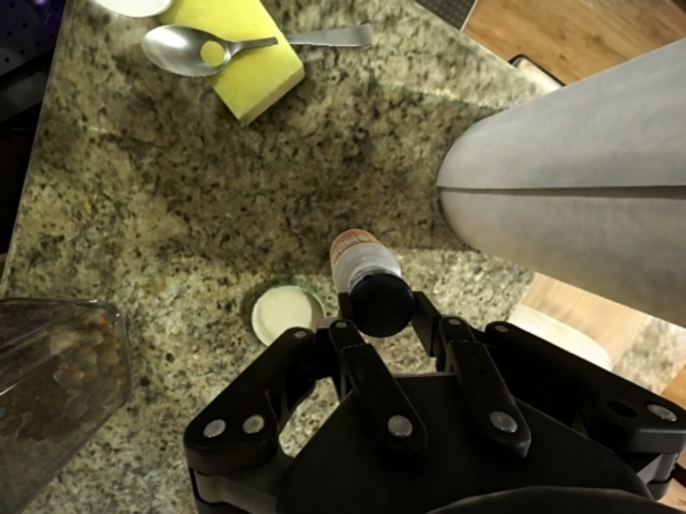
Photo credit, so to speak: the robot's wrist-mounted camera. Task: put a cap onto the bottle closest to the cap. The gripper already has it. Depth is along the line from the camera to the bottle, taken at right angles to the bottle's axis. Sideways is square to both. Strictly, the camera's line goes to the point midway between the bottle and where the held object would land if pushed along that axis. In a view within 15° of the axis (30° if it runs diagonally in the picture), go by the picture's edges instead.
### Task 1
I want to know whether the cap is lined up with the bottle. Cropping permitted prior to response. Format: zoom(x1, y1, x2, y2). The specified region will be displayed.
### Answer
zoom(330, 240, 440, 350)
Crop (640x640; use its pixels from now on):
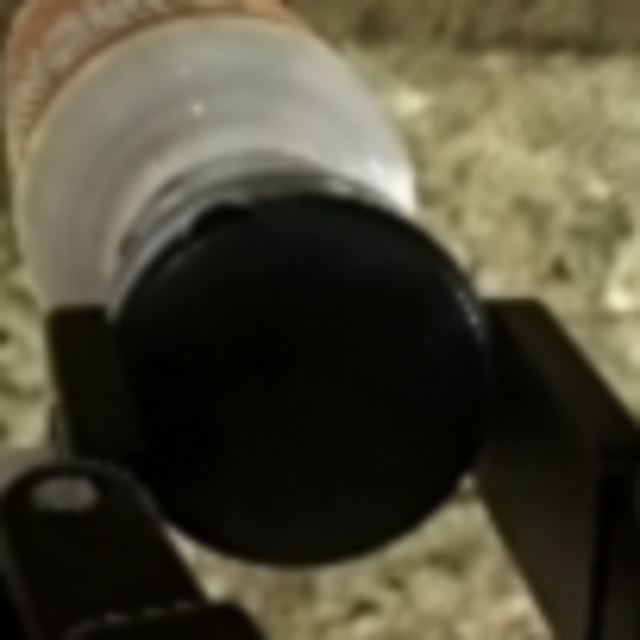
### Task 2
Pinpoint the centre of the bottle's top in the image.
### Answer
(252, 286)
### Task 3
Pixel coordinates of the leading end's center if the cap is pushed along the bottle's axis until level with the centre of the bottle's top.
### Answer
(270, 326)
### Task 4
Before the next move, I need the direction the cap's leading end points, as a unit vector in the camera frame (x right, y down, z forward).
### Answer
[-0.03, -0.18, 0.98]
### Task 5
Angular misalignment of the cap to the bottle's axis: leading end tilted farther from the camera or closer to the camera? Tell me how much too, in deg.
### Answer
4 degrees farther
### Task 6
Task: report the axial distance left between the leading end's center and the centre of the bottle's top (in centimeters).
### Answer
0.55
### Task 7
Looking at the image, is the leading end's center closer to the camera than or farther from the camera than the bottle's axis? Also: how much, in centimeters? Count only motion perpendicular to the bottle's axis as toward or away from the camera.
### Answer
0.54 cm farther
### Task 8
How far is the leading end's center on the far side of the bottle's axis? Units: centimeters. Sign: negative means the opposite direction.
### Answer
0.54
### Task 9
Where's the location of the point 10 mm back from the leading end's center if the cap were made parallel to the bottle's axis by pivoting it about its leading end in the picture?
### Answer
(300, 383)
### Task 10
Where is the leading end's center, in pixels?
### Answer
(280, 345)
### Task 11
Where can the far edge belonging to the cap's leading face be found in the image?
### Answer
(359, 498)
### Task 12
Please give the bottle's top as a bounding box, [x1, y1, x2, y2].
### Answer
[111, 149, 392, 417]
